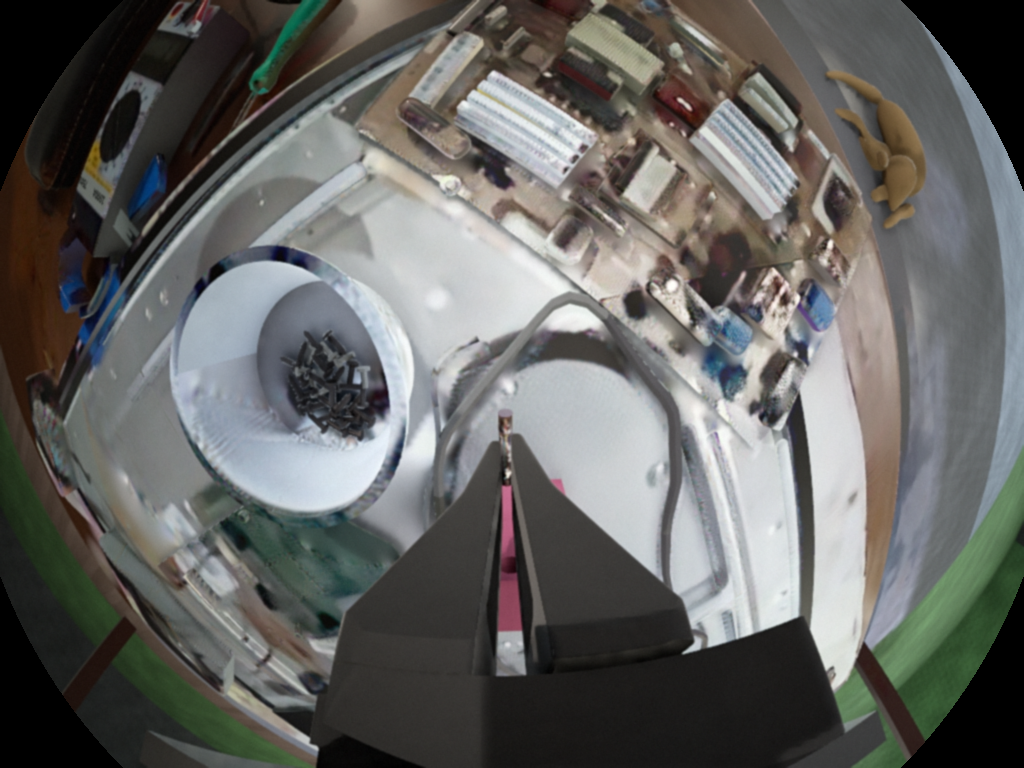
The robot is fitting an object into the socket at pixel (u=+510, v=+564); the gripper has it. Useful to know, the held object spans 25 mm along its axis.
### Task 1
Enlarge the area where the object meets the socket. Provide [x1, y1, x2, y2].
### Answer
[360, 340, 650, 630]
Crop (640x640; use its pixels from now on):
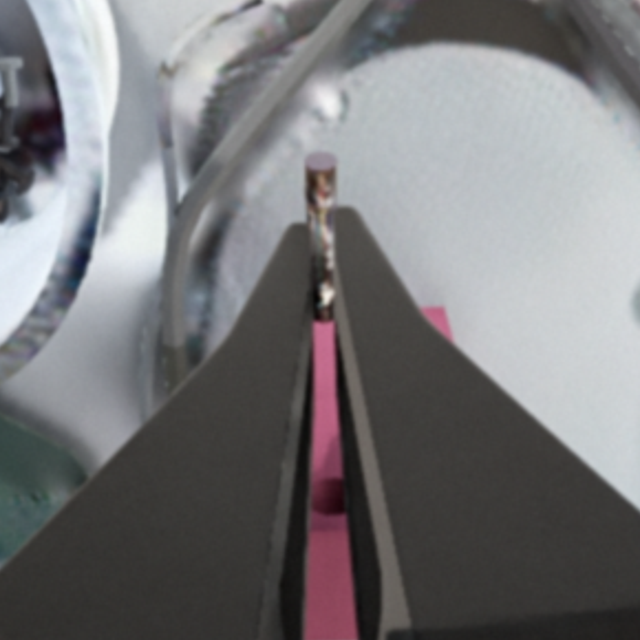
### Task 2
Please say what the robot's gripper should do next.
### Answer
Swing the object's rear end 9.4° farther from the camera, pivoting on its leading end. Shift the object 8.0 mm closer to the camera. Then guide it straight in.
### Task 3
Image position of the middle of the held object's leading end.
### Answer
(323, 313)
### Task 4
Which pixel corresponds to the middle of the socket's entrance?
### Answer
(332, 496)
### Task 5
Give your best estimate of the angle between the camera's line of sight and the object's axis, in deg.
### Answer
50.6
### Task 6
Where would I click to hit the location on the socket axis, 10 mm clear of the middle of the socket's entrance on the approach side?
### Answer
(330, 447)
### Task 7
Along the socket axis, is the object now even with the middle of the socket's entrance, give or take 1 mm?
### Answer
no
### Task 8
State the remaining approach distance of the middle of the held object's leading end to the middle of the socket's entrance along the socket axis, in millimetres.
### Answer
28.6 mm
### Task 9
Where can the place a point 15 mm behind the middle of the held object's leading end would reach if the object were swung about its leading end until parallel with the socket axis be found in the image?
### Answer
(319, 218)
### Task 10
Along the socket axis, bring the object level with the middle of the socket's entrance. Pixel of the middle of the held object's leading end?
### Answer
(330, 463)
